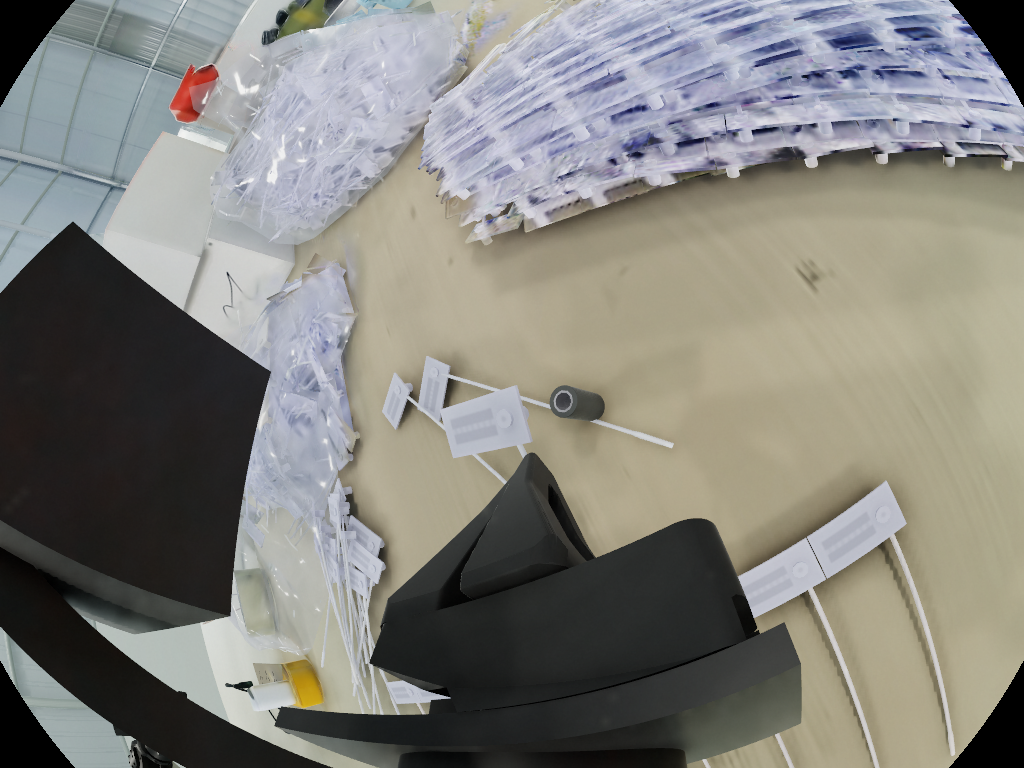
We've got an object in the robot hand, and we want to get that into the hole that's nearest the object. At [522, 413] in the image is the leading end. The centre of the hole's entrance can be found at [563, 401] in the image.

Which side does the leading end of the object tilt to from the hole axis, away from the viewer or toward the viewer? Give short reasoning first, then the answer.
Leading end at [522, 413]
10 mm back along its center line: [506, 418]
If it were straight, that would be at [505, 411]
The difference has a component of 1.9 px toward the viewer
At about 2.2 px/mm, that's 1.9 / 2.2 = 0.9 mm
Its tail end leans asin(0.9 / 10) = 5° that way, so its leading end points away from the viewer
Answer: Away
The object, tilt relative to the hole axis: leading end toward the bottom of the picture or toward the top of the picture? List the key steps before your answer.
Leading end at [522, 413]
10 mm back along its center line: [506, 418]
If it were straight, that would be at [505, 411]
The difference has a component of 6.5 px toward the bottom of the picture
At about 2.82 px/mm, that's 6.5 / 2.82 = 2.3 mm
Its tail end leans asin(2.3 / 10) = 13° that way, so its leading end points toward the top of the picture
Answer: Up
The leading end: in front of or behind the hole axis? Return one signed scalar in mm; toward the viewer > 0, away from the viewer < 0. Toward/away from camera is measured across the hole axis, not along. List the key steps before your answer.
Leading end at [522, 413], hole at [563, 401]
Gap along the axis ≈ 29.8 mm
Pushed straight in, it lands at [562, 418]
Its miss has a component of 2.5 px toward the viewer
Scale that way ≈ 1.96 px/mm
Offset = 2.5 / 1.96 = 1.3 mm
Answer: 1.3
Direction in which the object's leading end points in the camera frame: [0.56, -0.10, 0.82]
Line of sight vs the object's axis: 35°
